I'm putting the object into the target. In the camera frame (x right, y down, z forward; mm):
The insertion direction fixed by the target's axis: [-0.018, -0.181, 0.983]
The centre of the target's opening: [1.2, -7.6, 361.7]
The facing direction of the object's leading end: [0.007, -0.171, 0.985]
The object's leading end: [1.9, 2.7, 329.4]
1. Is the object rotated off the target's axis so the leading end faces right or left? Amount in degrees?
1.4° right
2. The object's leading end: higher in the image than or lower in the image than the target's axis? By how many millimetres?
4.3 mm lower
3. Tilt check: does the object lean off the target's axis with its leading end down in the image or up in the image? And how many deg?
0.6° down
